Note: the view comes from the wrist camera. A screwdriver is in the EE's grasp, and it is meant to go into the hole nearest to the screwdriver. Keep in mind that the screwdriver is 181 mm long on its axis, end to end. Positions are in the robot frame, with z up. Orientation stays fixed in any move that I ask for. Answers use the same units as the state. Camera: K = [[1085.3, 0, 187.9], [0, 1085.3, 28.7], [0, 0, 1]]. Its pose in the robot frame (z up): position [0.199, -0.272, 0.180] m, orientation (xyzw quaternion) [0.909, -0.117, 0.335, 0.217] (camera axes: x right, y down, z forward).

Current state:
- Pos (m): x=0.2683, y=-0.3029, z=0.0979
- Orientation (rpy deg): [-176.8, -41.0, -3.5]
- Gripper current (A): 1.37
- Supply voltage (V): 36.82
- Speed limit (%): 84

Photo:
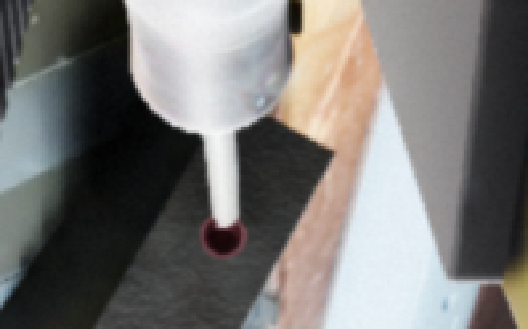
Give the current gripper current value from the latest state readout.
1.37 A

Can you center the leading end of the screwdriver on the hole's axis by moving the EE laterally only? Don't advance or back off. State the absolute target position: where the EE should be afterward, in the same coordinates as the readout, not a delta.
x=0.2667, y=-0.3043, z=0.0986
